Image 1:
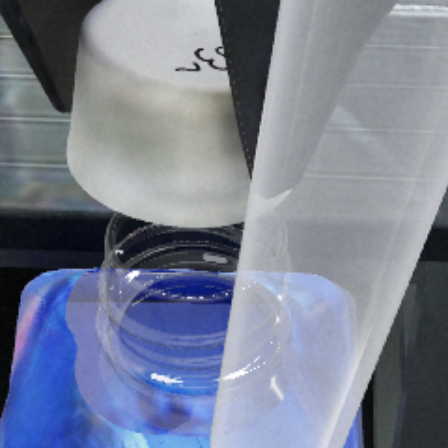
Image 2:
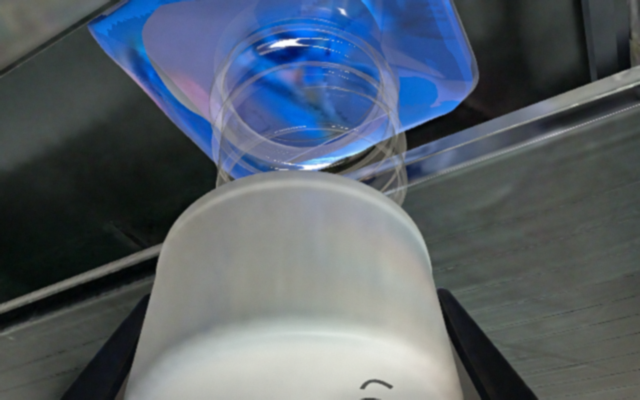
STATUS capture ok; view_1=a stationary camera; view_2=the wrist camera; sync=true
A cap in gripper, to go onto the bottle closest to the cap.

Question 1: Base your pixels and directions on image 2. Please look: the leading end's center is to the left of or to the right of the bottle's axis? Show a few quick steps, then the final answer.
Leading end at (295, 280), bottle at (312, 198)
Gap along the axis ≈ 16.6 mm
Pushed straight on, it lands at (295, 200)
Its miss has a component of 16.7 px to the left
Scale that way ≈ 5.72 px/mm
Offset = 16.7 / 5.72 = 2.9 mm
Answer: left

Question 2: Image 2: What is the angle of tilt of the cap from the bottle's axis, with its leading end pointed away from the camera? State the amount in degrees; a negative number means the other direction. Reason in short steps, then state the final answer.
If it were straight, the cap would be seen about 56° from end-on
It's seen about 45° from end-on
Its back end leans 56 - 45 = 11° nearer to the camera, so its leading end points further from the camera
Answer: 11

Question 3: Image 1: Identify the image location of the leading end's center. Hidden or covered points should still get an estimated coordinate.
(181, 162)

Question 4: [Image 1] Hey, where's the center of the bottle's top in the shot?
(196, 234)

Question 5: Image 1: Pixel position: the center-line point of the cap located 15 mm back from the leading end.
(189, 88)

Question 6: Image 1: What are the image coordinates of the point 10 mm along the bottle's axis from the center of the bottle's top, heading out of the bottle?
(196, 195)

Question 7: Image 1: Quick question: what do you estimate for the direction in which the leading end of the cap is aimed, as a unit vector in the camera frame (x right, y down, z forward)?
[-0.10, 0.79, 0.61]

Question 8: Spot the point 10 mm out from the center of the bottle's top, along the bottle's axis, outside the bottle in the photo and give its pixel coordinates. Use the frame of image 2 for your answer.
(313, 244)

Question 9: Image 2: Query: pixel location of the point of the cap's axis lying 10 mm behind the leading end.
(295, 332)

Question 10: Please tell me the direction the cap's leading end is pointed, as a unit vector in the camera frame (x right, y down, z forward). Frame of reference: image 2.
[-0.04, -0.59, 0.81]

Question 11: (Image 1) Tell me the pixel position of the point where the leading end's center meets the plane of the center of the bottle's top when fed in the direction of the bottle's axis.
(182, 229)

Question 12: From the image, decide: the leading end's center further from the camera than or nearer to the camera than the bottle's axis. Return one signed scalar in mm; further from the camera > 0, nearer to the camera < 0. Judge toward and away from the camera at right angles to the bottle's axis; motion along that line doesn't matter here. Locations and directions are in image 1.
1.4

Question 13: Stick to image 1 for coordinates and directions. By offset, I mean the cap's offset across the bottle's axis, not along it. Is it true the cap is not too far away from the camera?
No

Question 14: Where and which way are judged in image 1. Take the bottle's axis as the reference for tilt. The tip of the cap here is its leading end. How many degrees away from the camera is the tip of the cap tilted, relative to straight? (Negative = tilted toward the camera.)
-10°

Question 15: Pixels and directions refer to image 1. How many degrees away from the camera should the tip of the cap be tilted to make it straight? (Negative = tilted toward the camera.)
10°
